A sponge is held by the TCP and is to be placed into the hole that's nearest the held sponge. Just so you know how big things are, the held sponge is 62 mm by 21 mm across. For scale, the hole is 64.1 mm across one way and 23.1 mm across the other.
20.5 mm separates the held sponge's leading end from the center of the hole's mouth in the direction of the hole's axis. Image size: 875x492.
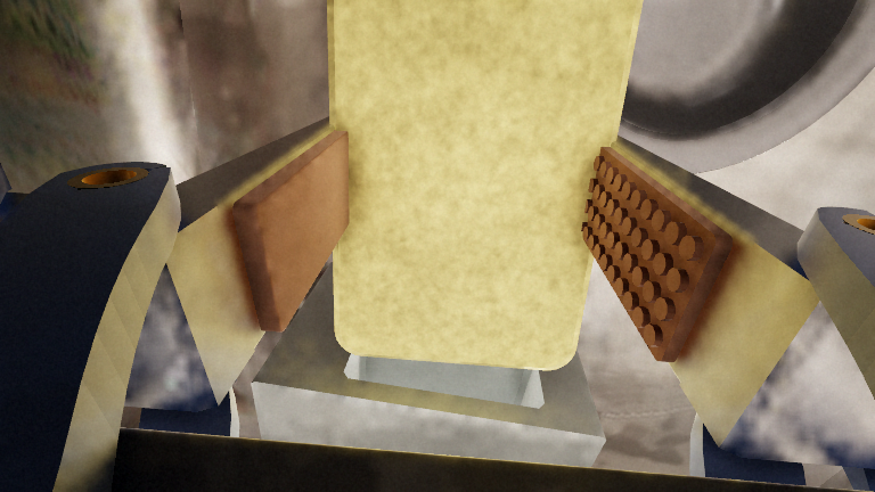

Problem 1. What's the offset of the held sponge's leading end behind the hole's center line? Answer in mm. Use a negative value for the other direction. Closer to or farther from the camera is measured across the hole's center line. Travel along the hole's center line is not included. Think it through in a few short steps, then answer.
Leading end at [452, 345], hole at [445, 364]
Gap along the axis ≈ 20.5 mm
Pushed straight in, it lands at [443, 394]
Its miss has a component of 28.8 px toward the viewer
Scale that way ≈ 2.45 px/mm
Offset = 28.8 / 2.45 = 11.8 mm
Answer: -11.8
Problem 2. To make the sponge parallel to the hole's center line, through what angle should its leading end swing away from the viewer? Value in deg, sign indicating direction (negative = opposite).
12
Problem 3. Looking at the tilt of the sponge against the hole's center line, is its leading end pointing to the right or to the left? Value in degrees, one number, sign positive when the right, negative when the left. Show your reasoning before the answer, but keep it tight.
Leading end at [452, 345]
50 mm back along its center line: [467, 165]
If it were straight, that would be at [483, 177]
The difference has a component of 19.1 px to the left
At about 4.34 px/mm, that's 19.1 / 4.34 = 4.4 mm
Its tail end leans asin(4.4 / 50) = 5° that way, so its leading end points to the right
Answer: 5
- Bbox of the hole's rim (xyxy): [341, 327, 545, 409]
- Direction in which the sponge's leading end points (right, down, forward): [-0.06, 0.96, 0.29]
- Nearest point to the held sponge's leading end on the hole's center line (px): [453, 318]
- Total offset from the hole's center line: 11.8 mm
